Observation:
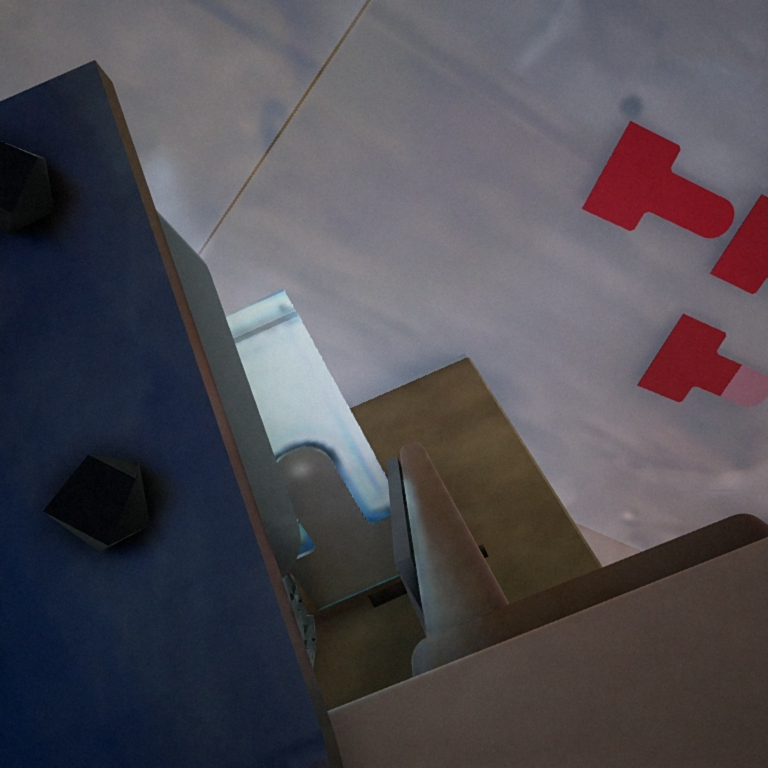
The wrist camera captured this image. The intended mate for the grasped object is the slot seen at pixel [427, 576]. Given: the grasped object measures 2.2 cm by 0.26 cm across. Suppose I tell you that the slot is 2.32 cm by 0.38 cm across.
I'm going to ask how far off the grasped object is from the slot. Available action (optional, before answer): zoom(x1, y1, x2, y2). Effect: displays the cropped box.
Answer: zoom(180, 310, 630, 760)
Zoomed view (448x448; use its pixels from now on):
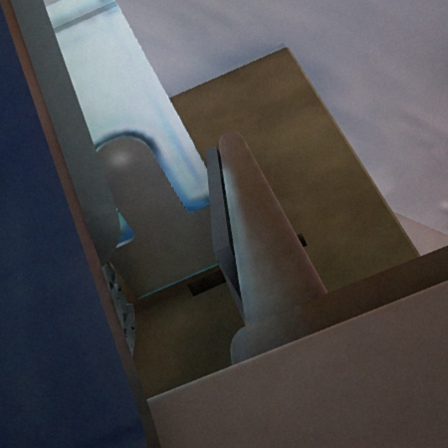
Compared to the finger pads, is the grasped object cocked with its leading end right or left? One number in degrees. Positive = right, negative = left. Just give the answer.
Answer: 1
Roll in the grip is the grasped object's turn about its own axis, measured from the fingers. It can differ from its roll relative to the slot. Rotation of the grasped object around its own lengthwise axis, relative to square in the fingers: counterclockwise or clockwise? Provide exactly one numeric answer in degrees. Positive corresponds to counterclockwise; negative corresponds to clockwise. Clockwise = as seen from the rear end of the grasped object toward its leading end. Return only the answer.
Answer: 1
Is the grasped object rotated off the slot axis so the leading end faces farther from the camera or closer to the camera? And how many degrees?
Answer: 13 degrees farther
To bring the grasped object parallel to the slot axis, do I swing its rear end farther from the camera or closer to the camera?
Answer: Farther
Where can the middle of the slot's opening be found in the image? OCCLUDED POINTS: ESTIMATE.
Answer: (246, 265)
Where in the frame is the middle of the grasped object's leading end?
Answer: (193, 272)
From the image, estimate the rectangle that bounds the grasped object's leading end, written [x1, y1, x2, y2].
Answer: [137, 242, 251, 302]
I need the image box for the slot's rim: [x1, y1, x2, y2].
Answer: [186, 232, 307, 298]
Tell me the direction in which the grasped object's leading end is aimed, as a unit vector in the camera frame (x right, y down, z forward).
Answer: [0.33, 0.68, 0.65]
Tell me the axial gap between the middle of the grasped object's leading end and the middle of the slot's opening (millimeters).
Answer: 3.0
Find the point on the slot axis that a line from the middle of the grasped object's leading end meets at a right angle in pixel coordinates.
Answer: (240, 253)
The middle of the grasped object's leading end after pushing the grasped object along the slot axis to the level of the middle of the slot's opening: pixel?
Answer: (200, 283)
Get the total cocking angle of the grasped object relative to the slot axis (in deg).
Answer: 13
